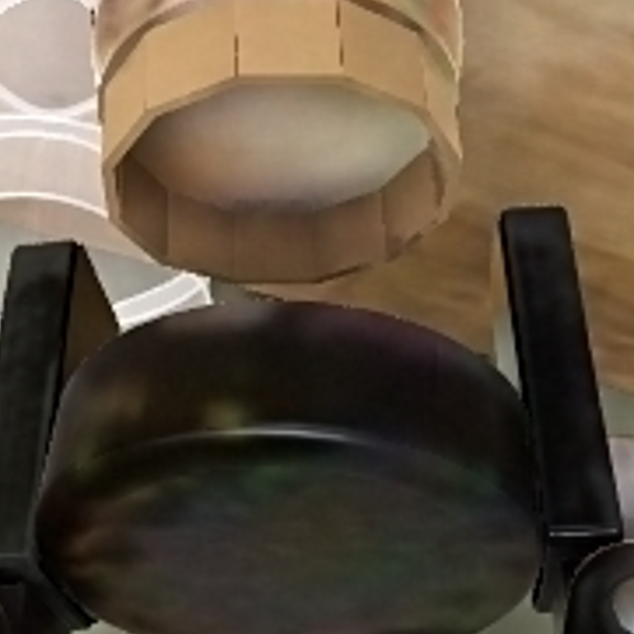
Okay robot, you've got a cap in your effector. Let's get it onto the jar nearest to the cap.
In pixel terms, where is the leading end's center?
(294, 438)
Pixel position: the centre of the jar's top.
(283, 191)
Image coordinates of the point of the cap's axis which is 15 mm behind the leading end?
(288, 576)
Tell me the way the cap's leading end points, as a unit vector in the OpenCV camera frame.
[0.04, -0.76, 0.65]
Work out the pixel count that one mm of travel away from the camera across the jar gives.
5.0
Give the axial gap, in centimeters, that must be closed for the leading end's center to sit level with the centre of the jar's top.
3.10 cm
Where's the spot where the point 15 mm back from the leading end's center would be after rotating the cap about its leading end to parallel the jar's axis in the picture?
(302, 583)
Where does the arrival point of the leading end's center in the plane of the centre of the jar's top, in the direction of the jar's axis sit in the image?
(282, 194)
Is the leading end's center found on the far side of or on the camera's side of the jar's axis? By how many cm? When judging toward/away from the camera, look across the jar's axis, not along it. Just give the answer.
far side, 0.06 cm
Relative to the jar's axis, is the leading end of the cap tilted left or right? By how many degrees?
right, 5°
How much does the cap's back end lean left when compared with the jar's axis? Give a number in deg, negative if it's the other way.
5
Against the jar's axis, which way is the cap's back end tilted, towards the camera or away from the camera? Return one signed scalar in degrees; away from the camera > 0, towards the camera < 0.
-7
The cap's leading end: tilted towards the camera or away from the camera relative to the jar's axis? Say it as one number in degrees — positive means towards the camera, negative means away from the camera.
-7
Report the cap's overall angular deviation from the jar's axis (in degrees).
9°
